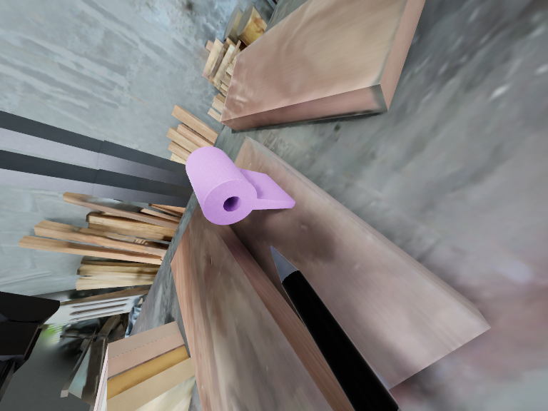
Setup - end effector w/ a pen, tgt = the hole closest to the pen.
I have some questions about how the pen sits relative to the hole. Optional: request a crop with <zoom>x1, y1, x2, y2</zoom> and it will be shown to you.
<zoom>170, 150, 350, 330</zoom>
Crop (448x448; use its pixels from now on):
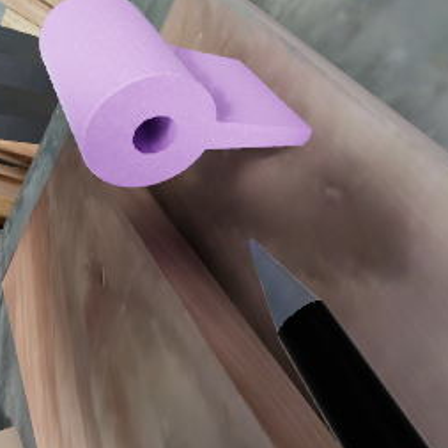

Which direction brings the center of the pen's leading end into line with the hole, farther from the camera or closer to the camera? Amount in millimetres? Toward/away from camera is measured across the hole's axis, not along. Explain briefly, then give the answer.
Leading end at (249, 241), hole at (155, 135)
Gap along the axis ≈ 28.6 mm
Pushed straight in, it lands at (175, 132)
Its miss has a component of 7.9 px farther from the camera
Scale that way ≈ 3.76 px/mm
Offset = 7.9 / 3.76 = 2.1 mm
Answer: 2.1 mm closer

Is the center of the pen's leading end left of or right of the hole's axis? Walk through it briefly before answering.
Leading end at (249, 241), hole at (155, 135)
Gap along the axis ≈ 28.6 mm
Pushed straight in, it lands at (175, 132)
Its miss has a component of 18.3 px right
Scale that way ≈ 5.24 px/mm
Offset = 18.3 / 5.24 = 3.5 mm
Answer: right

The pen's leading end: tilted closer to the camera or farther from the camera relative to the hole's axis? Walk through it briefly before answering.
Leading end at (249, 241)
20 mm back along its center line: (330, 364)
If it were straight, that would be at (333, 364)
The difference has a component of 1.9 px closer to the camera
At about 1.5 px/mm, that's 1.9 / 1.5 = 1.3 mm
Its tail end leans asin(1.3 / 20) = 4° that way, so its leading end points farther from the camera
Answer: farther
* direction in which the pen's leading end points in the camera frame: [-0.49, -0.56, 0.66]
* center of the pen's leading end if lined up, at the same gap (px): (226, 249)
